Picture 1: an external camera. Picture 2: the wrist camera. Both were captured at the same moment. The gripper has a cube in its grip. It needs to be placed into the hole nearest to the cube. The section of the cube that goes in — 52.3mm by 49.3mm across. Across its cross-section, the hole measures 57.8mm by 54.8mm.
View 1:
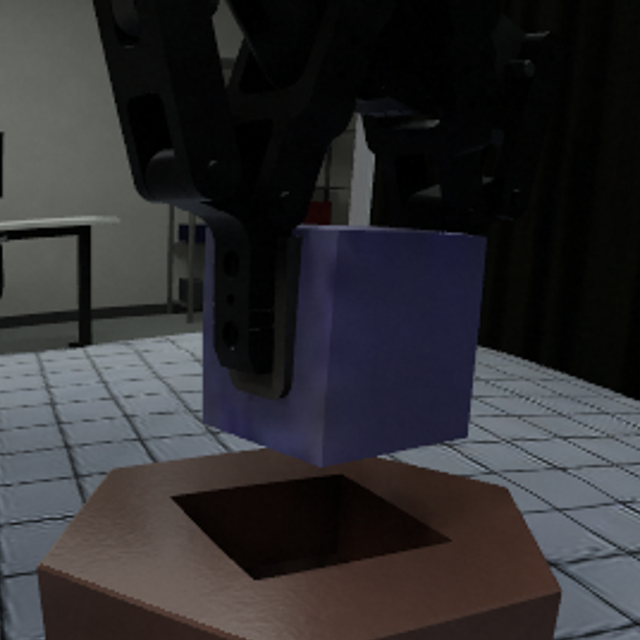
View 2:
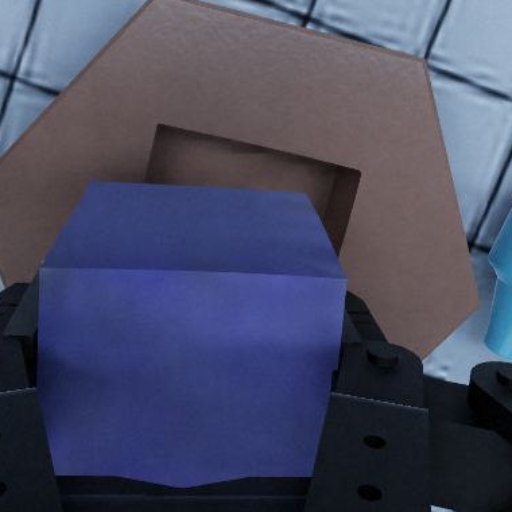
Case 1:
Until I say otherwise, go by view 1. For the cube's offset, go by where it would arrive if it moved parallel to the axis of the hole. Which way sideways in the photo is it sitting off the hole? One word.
right
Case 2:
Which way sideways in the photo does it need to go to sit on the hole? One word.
left
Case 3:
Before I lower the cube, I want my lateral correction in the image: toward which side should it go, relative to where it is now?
The left.
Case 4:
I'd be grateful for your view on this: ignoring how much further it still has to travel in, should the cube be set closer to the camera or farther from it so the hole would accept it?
closer
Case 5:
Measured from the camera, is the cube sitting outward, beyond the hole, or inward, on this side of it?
Outward
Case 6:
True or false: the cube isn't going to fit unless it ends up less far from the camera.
True
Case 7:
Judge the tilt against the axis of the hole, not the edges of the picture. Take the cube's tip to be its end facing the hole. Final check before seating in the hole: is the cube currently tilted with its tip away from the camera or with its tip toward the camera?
It is tilted with its tip 2° toward the camera.
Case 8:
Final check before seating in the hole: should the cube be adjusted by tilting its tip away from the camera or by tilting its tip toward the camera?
It should be adjusted by tilting its tip 2° away from the camera.
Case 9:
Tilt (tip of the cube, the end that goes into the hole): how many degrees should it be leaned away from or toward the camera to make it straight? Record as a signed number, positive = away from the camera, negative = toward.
2°
